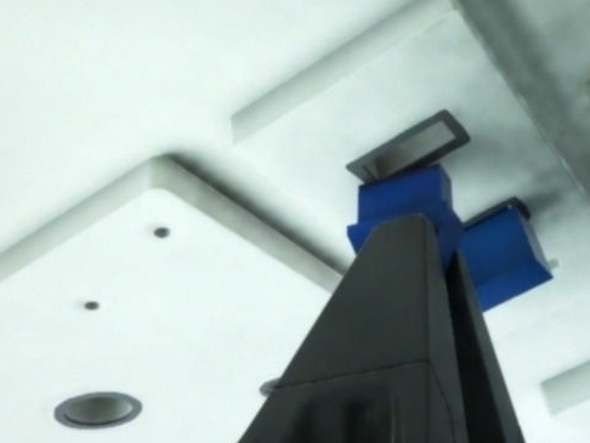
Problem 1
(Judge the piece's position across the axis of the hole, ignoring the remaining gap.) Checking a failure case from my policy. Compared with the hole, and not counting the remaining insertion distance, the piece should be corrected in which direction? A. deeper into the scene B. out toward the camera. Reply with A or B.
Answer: B

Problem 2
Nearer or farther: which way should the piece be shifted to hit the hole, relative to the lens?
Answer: Nearer

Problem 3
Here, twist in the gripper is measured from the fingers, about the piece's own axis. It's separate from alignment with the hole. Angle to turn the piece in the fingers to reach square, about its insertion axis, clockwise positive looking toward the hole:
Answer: -5°

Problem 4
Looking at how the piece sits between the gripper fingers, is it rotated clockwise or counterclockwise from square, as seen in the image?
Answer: Clockwise

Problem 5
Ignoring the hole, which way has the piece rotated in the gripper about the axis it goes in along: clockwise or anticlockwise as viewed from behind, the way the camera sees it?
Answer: clockwise

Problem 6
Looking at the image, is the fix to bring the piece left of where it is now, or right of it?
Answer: The fix is to bring it right.

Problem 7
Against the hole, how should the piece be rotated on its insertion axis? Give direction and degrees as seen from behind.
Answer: Anticlockwise 6°

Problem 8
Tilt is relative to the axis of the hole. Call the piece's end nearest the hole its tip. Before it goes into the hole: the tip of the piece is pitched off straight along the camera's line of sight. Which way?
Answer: Toward the lens

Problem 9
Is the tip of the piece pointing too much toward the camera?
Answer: Yes

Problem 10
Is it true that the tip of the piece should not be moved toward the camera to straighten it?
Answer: Yes

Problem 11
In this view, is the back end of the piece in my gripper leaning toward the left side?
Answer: Yes

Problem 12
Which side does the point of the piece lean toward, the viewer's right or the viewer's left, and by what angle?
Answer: The viewer's right, 12°

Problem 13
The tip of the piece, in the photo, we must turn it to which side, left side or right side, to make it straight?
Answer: left
